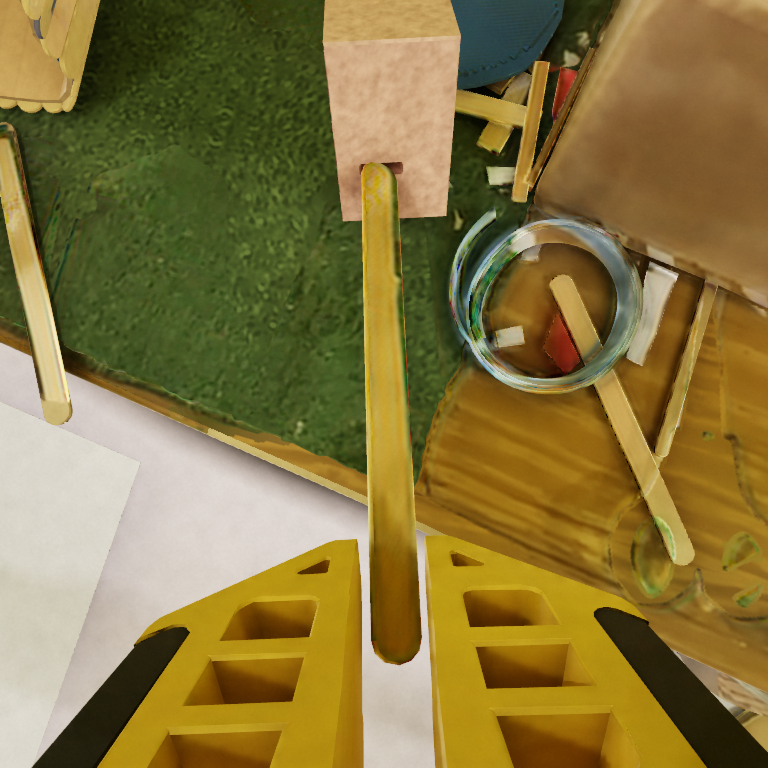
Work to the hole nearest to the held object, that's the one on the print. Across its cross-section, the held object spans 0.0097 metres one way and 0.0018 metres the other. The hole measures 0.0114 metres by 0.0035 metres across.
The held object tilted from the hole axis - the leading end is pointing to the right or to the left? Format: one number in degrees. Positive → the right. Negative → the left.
+1

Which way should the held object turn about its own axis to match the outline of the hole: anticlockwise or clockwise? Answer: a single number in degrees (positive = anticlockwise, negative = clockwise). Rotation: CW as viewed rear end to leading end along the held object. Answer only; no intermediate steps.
+27

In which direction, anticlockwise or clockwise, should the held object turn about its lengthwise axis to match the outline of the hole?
Anticlockwise

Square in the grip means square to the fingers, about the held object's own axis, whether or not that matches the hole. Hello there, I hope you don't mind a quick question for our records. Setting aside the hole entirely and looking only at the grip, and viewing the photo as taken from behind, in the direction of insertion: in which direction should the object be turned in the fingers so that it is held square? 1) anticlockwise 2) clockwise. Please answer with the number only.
1

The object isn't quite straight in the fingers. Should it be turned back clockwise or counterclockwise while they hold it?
It should be turned back counterclockwise, 28 degrees.

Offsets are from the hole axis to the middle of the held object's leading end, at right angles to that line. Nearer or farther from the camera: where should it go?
farther

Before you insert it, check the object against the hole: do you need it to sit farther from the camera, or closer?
Farther

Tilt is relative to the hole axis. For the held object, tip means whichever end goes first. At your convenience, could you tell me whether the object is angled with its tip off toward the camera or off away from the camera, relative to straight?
Toward

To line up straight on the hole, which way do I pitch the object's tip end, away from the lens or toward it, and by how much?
Away from the lens, 13°
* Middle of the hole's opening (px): (381, 169)
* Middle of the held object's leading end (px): (379, 164)
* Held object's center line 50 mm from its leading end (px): (385, 338)
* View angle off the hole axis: 33°
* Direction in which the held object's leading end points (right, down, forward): [-0.03, -0.93, 0.38]

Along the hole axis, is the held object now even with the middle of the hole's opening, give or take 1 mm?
Yes
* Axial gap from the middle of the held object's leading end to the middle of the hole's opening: 0.0003 m
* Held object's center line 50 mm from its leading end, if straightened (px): (388, 306)
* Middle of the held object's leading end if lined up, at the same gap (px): (381, 169)
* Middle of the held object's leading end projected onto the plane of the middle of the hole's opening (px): (379, 163)
